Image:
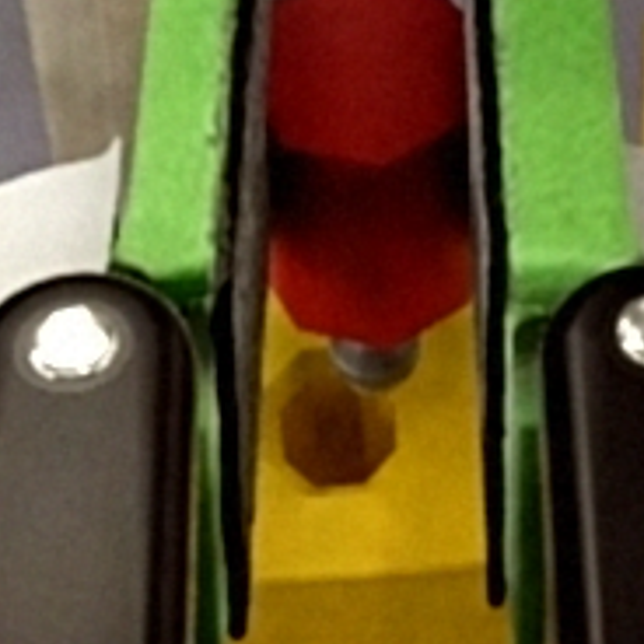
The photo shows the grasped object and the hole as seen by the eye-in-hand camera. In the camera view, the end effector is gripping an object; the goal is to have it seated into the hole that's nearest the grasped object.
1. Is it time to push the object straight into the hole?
No. Shift the object 3.3 mm left and 2.0 mm closer to the camera. Then slide it straight in.
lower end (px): (376, 377)
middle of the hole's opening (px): (336, 418)
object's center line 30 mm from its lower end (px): (365, 133)
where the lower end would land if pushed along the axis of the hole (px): (377, 390)
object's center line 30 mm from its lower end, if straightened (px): (358, 125)
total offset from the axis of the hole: 3.9 mm
